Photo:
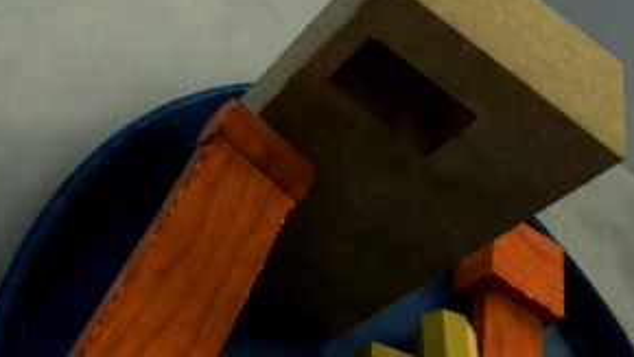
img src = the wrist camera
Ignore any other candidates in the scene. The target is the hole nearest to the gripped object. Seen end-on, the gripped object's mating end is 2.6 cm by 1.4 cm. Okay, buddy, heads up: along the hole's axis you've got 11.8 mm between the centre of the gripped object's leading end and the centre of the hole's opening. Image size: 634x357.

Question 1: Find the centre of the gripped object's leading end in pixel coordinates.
(268, 134)
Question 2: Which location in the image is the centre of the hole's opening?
(400, 98)
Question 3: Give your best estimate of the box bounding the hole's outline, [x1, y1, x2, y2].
[325, 35, 479, 158]
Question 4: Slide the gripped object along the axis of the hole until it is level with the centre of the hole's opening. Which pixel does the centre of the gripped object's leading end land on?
(283, 104)
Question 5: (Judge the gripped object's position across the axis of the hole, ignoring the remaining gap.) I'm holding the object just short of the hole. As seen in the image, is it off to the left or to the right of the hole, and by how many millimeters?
To the left, 25.7 mm
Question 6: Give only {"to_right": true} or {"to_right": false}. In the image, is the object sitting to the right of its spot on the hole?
{"to_right": false}
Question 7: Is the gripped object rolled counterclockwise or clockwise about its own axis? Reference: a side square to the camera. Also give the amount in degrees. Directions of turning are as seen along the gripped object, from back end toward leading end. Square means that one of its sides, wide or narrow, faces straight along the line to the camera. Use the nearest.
18° clockwise
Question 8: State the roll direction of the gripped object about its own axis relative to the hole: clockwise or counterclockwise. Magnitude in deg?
6° clockwise
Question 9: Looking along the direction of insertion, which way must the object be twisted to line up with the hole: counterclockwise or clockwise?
counterclockwise
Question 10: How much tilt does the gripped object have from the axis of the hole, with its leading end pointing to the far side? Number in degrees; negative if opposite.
-7
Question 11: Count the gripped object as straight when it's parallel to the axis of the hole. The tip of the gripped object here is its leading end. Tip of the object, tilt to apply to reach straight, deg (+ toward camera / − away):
-7°
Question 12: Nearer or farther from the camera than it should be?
farther
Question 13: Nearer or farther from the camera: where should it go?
nearer
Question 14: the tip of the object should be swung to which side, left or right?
left
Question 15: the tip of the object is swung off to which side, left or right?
right
